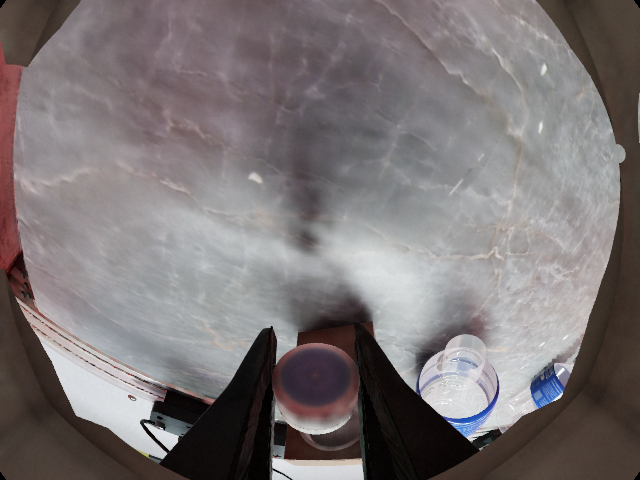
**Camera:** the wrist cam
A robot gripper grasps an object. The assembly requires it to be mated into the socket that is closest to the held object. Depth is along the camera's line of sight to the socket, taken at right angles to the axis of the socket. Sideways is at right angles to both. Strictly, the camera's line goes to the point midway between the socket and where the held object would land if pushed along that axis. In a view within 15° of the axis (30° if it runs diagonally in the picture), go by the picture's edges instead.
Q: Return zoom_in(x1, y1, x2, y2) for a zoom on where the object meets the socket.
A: zoom_in(260, 320, 420, 480)
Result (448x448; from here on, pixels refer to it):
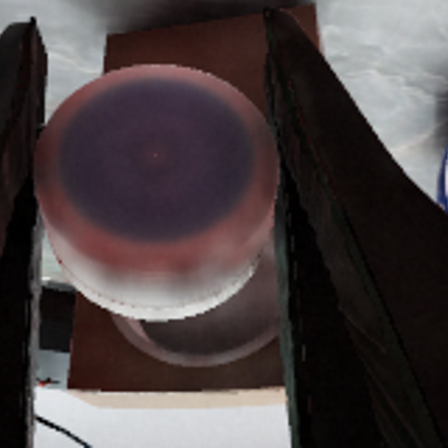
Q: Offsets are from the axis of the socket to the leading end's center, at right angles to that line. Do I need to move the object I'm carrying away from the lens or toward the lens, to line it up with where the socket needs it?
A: I need to move it away from the lens.
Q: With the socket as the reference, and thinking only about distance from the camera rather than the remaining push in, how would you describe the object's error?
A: Closer to the camera than the target
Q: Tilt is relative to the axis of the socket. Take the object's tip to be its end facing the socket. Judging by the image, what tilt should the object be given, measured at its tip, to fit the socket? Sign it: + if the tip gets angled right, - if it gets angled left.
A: 13.1°
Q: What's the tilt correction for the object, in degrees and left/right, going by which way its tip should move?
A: 13.1° right
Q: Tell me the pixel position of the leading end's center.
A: (158, 220)
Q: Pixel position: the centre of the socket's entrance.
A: (203, 269)
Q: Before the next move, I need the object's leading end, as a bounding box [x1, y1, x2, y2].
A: [48, 131, 268, 320]
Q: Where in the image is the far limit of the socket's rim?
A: (155, 207)
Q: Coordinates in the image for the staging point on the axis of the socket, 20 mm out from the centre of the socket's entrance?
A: (171, 227)
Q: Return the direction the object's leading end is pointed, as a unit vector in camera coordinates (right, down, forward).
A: [0.01, 0.84, 0.54]
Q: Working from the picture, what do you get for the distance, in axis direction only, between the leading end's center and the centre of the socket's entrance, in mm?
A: 27.4 mm
